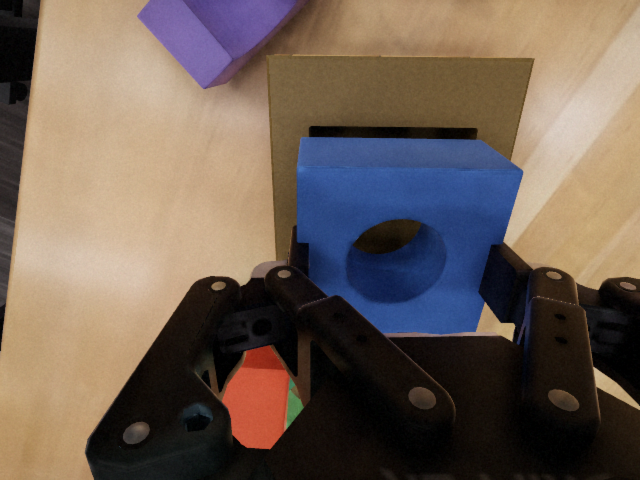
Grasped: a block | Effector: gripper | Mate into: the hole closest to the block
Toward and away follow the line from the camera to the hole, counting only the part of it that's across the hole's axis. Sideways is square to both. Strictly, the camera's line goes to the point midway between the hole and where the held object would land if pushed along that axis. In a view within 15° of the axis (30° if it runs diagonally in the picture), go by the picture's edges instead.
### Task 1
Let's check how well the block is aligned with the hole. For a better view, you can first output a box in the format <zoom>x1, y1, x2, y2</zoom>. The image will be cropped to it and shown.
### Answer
<zoom>200, 50, 550, 400</zoom>
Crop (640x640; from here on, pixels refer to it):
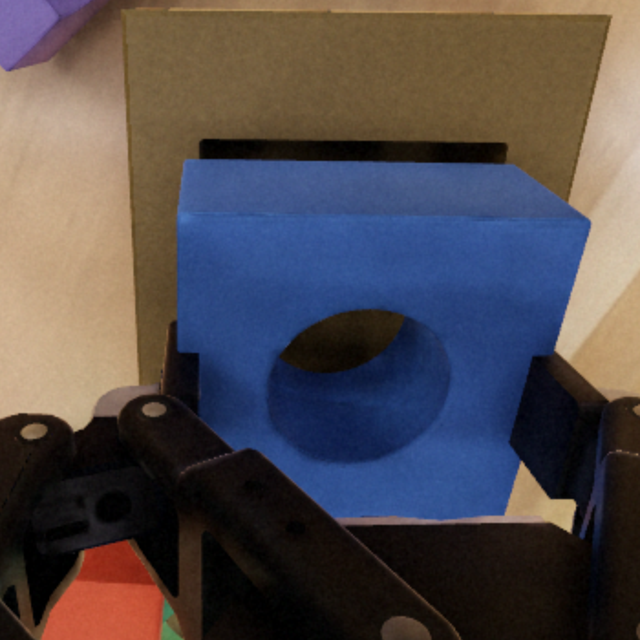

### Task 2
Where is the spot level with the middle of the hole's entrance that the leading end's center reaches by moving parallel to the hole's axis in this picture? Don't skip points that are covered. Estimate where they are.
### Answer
(326, 289)

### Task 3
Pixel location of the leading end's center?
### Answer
(333, 310)

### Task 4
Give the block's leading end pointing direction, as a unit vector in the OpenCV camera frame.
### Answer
[-0.02, -0.50, 0.87]

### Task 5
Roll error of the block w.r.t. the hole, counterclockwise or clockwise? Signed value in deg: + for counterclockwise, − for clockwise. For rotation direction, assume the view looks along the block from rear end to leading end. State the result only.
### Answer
-1

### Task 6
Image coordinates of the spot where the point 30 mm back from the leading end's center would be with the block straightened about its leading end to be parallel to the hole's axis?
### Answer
(351, 366)

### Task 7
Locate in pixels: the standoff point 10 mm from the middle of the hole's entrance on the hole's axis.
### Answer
(345, 300)

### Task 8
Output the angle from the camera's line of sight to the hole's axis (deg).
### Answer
23 deg

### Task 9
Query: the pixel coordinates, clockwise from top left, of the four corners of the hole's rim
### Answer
(198, 138), (509, 142), (458, 409), (199, 405)

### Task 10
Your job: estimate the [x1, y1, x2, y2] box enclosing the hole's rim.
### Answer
[198, 138, 509, 409]

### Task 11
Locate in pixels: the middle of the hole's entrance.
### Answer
(339, 285)

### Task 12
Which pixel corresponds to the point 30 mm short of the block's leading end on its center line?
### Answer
(355, 373)

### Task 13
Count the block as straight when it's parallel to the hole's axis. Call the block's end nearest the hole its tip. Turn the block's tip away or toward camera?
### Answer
away

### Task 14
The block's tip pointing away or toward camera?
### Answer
toward

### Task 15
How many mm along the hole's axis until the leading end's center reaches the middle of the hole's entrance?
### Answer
14.1 mm

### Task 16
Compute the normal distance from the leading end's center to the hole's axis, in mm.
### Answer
3.7 mm
